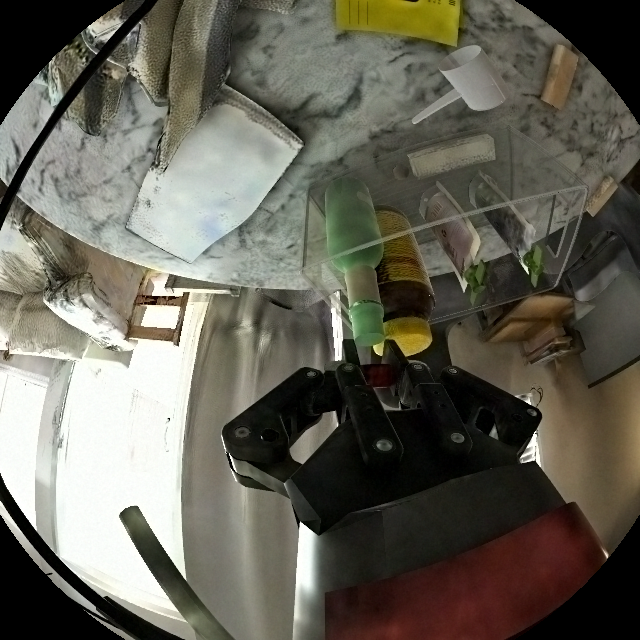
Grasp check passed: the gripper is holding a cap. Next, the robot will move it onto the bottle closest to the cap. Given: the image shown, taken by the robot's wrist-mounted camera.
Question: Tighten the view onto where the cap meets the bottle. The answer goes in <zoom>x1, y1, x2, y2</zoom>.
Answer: <zoom>300, 280, 440, 420</zoom>
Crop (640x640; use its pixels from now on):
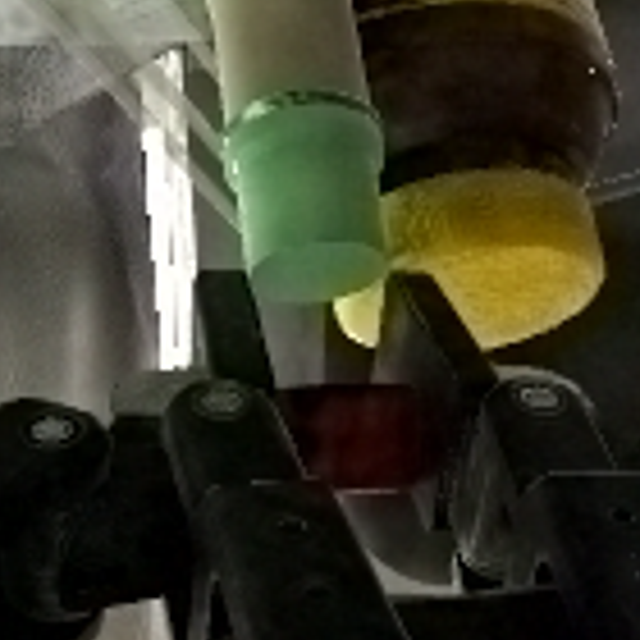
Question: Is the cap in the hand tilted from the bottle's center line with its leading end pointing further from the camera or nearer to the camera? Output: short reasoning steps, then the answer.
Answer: If it were straight, the cap would be seen about 70° from end-on
It's seen about 85° from end-on
Its back end leans 85 - 70 = 15° further from the camera, so its leading end points nearer to the camera
Answer: Nearer
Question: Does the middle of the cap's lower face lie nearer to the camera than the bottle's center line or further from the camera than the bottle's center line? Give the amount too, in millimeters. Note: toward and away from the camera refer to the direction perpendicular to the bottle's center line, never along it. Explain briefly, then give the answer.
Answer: Leading end at (328, 393), bottle at (318, 274)
Gap along the axis ≈ 23.5 mm
Pushed straight on, it lands at (310, 236)
Its miss has a component of 38.1 px nearer to the camera
Scale that way ≈ 3.04 px/mm
Offset = 38.1 / 3.04 = 12.5 mm
Answer: Nearer, 12.5 mm
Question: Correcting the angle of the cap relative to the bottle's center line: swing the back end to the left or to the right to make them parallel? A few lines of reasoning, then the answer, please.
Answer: Leading end at (328, 393)
10 mm back along its center line: (330, 468)
If it were straight, that would be at (336, 465)
The difference has a component of 5.7 px to the left
At about 7.66 px/mm, that's 5.7 / 7.66 = 0.7 mm
Its back end leans asin(0.7 / 10) = 4° that way, so its leading end points to the right
Answer: Right
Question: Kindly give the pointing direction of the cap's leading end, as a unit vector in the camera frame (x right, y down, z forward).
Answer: [0.00, -0.96, 0.27]
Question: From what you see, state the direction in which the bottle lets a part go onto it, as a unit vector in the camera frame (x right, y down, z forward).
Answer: [-0.02, -0.86, 0.51]
